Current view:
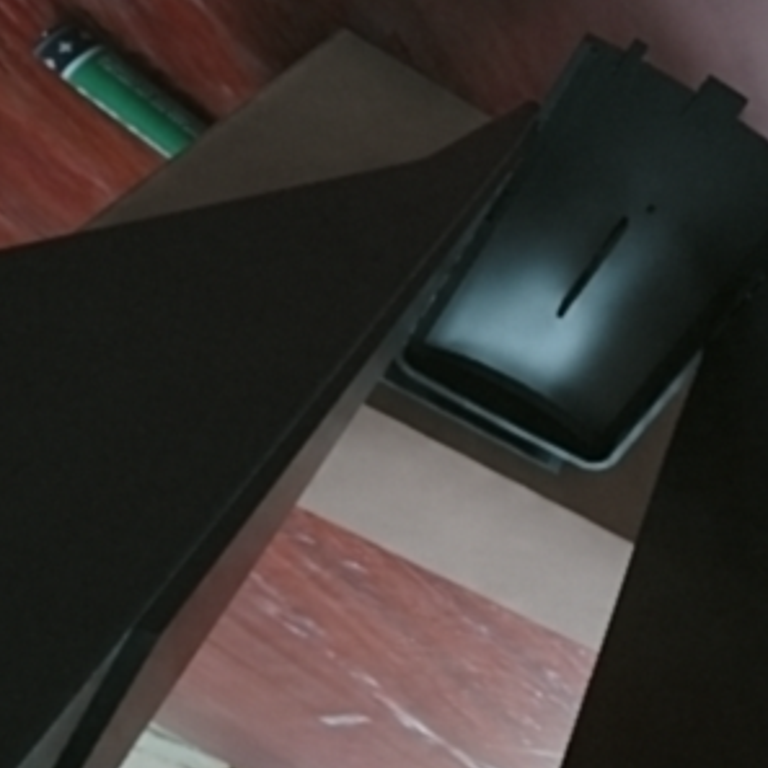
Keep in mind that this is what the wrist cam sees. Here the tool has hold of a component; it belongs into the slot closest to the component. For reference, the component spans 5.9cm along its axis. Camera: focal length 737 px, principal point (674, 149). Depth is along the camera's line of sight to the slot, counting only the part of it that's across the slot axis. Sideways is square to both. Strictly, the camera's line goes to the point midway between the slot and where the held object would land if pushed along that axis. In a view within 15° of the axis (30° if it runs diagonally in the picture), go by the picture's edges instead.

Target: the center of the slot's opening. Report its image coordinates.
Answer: (448, 375)
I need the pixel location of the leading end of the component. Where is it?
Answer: (501, 405)
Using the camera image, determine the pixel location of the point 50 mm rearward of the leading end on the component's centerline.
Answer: (686, 150)
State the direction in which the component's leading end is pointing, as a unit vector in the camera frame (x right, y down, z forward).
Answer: [-0.55, 0.76, 0.35]
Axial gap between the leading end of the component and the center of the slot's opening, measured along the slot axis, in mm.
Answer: 3.3 mm
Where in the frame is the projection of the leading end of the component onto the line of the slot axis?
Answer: (456, 365)
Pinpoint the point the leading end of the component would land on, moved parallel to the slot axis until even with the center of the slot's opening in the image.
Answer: (493, 415)
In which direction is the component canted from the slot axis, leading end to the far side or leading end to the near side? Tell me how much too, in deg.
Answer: near side, 14 deg
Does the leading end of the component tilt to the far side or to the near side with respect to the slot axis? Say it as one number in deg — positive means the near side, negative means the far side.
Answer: +14
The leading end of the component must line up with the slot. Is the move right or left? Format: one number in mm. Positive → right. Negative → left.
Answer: -9.1
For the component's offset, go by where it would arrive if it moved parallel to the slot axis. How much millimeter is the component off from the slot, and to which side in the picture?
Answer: 9.1 mm to the right
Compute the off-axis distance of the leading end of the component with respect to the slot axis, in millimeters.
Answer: 9.1 mm
